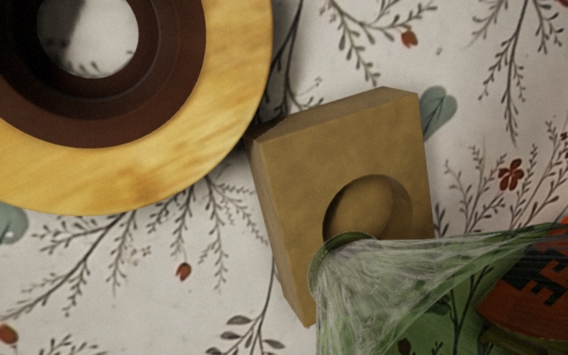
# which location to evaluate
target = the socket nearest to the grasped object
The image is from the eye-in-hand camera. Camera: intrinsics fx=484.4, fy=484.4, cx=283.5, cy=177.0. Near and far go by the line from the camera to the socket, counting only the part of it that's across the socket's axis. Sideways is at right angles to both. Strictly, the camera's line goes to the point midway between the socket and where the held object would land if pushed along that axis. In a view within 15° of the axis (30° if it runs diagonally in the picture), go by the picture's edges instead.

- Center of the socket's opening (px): [368, 223]
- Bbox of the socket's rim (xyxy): [322, 174, 412, 269]
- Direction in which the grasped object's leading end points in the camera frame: [-0.33, -0.27, 0.91]
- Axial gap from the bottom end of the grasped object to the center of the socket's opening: 5.3 mm
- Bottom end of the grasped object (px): [346, 270]
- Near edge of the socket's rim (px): [336, 193]
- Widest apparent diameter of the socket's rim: 101 px
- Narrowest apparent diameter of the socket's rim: 83 px
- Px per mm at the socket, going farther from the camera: 2.3
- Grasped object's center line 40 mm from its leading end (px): [411, 335]
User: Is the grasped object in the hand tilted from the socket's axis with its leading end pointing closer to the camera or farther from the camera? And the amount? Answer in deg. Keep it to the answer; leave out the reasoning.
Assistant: 0°
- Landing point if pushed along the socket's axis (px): [339, 263]
